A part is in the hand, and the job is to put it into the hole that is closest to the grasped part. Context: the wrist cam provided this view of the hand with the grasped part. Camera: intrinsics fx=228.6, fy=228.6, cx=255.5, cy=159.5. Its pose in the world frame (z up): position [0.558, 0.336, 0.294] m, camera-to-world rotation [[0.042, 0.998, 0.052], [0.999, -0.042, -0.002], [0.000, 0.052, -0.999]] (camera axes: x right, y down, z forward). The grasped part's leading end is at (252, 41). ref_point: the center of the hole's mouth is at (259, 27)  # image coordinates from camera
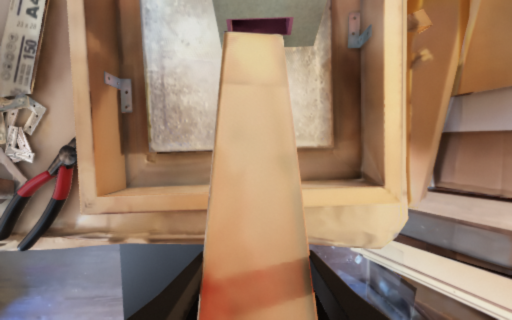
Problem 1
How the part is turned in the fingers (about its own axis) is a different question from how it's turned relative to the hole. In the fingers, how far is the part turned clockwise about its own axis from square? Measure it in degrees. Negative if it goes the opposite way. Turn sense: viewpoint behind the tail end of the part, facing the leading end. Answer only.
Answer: 5
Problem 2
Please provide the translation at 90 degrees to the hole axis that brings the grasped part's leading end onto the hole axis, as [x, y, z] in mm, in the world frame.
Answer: [-0.6, 6.2, 1.6]
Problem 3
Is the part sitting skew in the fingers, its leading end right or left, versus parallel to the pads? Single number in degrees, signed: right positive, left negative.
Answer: -1
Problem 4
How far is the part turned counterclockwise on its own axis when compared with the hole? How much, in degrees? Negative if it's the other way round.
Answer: -5
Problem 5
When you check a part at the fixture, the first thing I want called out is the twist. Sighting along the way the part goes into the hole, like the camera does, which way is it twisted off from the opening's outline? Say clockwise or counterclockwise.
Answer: clockwise
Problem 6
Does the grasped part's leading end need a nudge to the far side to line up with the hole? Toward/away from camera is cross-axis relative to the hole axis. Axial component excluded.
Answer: no
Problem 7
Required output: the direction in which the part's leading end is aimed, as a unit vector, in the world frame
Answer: [-0.81, 0.01, -0.58]
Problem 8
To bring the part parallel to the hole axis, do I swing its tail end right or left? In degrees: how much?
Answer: 0°
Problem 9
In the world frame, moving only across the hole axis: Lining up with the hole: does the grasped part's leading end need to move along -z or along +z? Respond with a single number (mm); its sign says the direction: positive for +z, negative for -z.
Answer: 1.6
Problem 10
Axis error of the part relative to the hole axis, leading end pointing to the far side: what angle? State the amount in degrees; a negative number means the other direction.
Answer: 15
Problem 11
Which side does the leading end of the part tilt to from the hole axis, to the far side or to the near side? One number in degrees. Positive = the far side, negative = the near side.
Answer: 15
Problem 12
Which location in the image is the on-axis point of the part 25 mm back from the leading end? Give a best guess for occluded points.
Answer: (253, 59)
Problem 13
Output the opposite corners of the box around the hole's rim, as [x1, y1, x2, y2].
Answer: [230, 18, 289, 36]
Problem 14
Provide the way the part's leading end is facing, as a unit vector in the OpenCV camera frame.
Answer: [-0.03, -0.84, 0.54]
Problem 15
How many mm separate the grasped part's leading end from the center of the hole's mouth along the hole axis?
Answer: 12.2 mm
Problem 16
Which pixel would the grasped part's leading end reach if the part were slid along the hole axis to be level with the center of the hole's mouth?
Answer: (252, 29)
